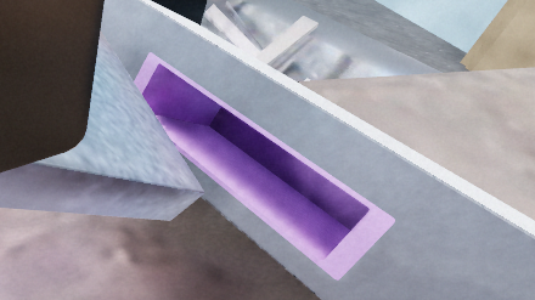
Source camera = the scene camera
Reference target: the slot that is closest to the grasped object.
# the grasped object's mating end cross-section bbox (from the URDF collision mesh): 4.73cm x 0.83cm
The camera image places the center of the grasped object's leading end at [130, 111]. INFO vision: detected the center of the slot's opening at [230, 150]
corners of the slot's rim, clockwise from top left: [158, 62], [370, 209], [322, 262], [133, 109]
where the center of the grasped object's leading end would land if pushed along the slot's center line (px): [162, 118]
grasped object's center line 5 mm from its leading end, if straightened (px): [113, 107]

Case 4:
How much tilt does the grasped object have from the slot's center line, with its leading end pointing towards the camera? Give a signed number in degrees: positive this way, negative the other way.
-1.5

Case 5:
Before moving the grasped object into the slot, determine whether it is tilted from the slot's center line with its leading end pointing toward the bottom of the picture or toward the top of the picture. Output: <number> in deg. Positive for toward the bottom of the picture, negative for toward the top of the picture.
4.8

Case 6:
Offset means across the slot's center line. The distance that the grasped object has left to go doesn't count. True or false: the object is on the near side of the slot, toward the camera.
False

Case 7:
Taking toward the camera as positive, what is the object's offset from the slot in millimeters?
-17 mm

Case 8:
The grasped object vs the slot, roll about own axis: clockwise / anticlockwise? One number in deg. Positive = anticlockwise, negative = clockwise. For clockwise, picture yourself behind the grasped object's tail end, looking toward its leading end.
-15.1

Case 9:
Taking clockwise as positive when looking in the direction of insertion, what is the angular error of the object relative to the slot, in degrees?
15.1°
